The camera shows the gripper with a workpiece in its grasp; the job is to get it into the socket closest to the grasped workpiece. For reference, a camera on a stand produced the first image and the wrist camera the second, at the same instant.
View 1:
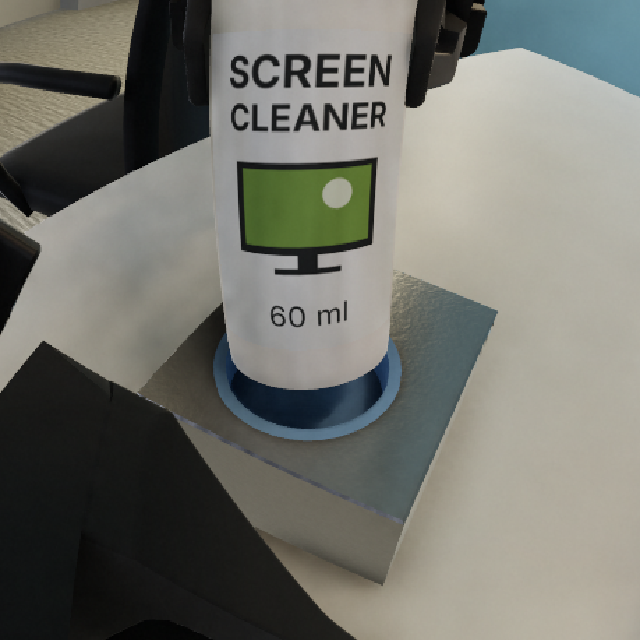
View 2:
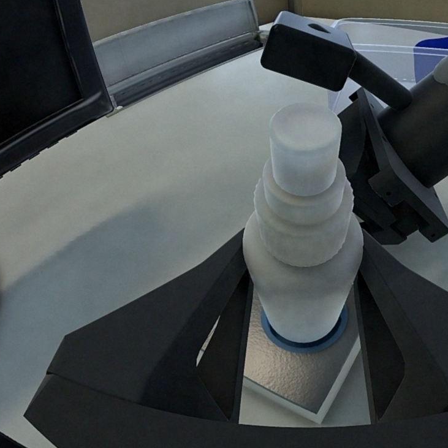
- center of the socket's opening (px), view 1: (307, 360)
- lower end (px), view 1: (309, 343)
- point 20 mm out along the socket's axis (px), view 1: (311, 294)
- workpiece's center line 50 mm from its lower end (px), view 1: (307, 114)
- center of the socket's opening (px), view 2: (303, 313)
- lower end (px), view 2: (302, 308)
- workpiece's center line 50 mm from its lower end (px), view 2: (302, 273)
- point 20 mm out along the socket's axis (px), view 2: (300, 294)
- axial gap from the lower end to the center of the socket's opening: 5.7 mm
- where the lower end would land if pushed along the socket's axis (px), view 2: (303, 313)
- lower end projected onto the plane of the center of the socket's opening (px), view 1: (308, 360)
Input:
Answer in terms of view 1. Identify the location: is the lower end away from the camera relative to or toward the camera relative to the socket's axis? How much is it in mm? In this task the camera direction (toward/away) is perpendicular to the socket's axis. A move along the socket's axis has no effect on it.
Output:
0.0 mm
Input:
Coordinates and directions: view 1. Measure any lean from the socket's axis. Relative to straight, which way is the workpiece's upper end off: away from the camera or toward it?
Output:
Its upper end is off away from the camera.
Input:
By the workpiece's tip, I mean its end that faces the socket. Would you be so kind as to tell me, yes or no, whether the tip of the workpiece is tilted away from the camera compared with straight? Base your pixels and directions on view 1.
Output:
No
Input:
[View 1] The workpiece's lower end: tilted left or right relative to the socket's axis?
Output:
right
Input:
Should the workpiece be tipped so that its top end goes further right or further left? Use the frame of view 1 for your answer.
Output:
right
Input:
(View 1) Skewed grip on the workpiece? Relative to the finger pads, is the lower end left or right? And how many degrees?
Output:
right, 1°
